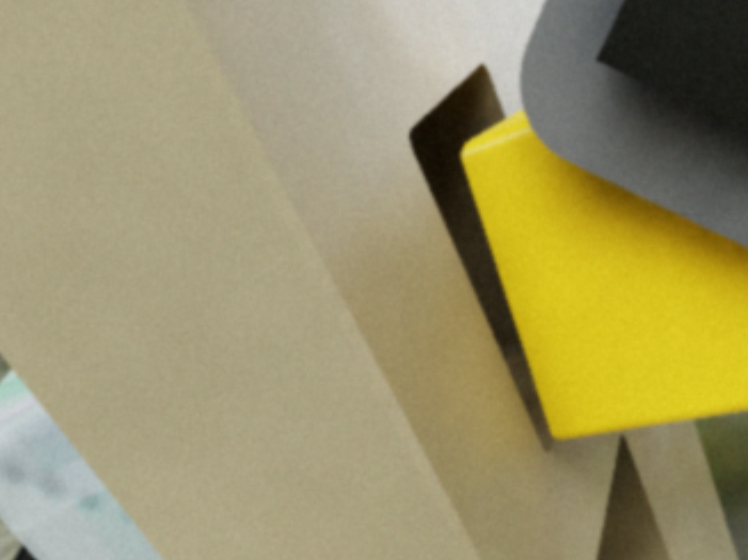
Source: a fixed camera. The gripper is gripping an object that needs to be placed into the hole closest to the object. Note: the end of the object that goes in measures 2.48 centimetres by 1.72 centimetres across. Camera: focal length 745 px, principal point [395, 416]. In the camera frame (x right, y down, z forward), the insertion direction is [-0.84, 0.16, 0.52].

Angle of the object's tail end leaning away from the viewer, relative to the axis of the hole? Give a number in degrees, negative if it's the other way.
+1
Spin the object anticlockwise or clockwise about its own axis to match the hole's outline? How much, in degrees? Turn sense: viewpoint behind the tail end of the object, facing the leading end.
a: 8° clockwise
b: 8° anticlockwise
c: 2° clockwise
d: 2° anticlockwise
b
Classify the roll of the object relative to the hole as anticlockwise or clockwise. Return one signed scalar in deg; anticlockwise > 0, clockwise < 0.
-8
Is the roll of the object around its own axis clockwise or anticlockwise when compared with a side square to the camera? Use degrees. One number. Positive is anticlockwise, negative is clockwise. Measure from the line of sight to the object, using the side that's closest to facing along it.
+14
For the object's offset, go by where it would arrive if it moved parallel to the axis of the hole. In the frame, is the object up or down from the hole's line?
It's down from the line in the frame.
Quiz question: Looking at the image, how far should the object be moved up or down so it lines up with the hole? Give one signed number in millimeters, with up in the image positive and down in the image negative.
+1.8 mm
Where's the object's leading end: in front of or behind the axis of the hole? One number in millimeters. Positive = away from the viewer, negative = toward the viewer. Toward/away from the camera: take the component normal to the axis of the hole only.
+0.1
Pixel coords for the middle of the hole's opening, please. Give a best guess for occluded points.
[515, 255]
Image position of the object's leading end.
[535, 271]
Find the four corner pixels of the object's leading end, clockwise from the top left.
[457, 144], [517, 110], [590, 360], [555, 445]
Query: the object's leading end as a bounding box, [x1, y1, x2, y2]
[457, 110, 590, 445]
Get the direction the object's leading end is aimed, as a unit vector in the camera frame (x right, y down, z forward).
[-0.85, 0.15, 0.50]
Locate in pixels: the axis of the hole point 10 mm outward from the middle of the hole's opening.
[632, 220]
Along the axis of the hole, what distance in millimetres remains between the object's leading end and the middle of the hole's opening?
1.3 mm
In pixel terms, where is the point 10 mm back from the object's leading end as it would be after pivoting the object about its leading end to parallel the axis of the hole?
[654, 237]
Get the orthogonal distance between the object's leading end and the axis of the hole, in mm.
1.8 mm
